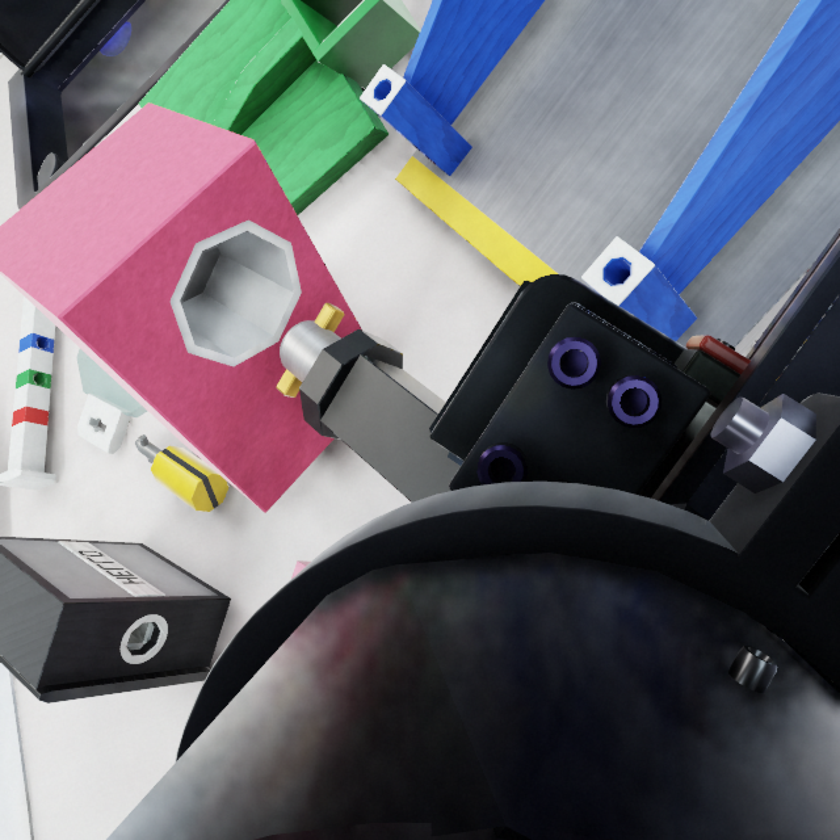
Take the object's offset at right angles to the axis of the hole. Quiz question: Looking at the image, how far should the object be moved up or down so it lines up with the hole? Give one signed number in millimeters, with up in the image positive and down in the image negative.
+2.7 mm
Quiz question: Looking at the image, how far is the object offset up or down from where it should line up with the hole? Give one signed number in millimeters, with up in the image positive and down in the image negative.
-2.7 mm
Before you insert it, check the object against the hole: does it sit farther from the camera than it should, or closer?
Farther
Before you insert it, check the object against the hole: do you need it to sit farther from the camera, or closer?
Closer
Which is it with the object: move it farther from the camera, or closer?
Move it closer to the camera, 16.3 mm.
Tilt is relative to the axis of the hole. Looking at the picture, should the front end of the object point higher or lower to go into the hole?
lower
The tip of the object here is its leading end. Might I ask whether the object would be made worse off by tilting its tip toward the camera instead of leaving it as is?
Yes
